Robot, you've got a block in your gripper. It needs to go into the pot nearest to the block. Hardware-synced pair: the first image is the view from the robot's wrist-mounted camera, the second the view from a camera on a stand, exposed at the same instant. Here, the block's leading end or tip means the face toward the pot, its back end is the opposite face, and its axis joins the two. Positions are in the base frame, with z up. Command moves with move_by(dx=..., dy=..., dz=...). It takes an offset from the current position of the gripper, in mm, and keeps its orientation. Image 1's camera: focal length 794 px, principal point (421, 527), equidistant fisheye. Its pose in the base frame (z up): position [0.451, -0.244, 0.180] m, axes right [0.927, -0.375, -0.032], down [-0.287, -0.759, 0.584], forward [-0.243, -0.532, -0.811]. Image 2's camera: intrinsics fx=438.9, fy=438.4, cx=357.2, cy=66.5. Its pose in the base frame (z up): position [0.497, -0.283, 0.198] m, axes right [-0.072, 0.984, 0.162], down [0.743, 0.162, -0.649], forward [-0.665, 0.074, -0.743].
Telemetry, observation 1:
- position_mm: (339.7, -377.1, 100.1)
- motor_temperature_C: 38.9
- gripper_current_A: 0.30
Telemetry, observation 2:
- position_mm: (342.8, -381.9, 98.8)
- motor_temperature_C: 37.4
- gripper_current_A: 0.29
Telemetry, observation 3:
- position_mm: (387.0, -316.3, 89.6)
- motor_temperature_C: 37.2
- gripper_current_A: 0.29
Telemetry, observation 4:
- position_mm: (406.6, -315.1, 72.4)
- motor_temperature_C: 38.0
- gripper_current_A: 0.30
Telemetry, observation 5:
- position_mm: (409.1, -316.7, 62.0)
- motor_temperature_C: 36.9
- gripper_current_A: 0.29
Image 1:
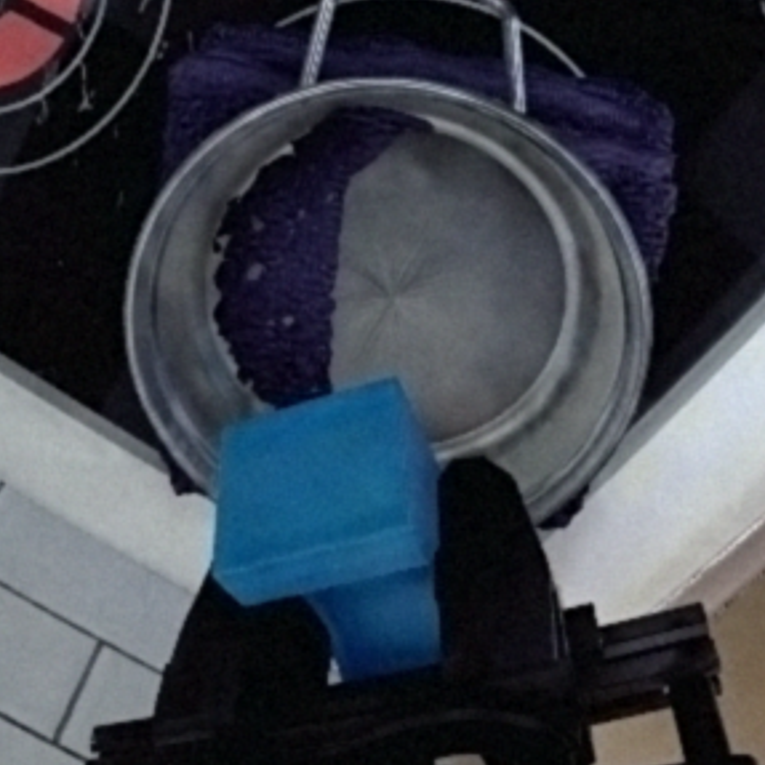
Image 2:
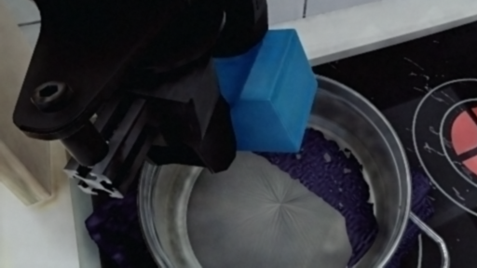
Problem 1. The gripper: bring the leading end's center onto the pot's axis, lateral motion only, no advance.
move_by(dx=9.9, dy=22.1, dz=0.0)

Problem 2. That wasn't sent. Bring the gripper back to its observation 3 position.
move_by(dx=-22.1, dy=0.4, dz=27.6)

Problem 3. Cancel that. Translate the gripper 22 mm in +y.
move_by(dx=0.0, dy=22.0, dz=0.0)
